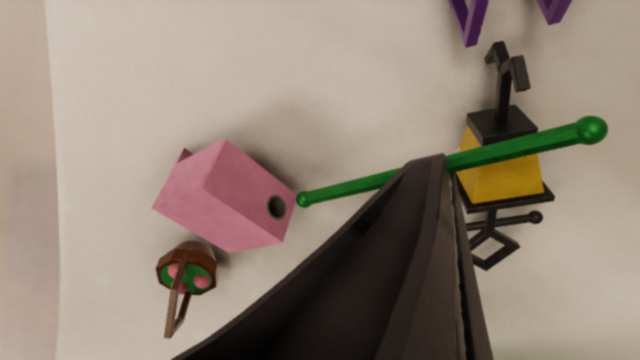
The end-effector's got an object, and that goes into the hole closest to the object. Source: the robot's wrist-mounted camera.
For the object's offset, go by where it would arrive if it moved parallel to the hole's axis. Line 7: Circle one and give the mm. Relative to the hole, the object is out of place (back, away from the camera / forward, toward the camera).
Back, away from the camera, 6.3 mm

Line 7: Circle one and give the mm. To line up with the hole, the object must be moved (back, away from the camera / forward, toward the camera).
Forward, toward the camera, 6.3 mm

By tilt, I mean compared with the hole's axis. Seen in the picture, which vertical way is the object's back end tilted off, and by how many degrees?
Down, 1.5°

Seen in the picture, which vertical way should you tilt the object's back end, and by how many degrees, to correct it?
Up, 1.5°
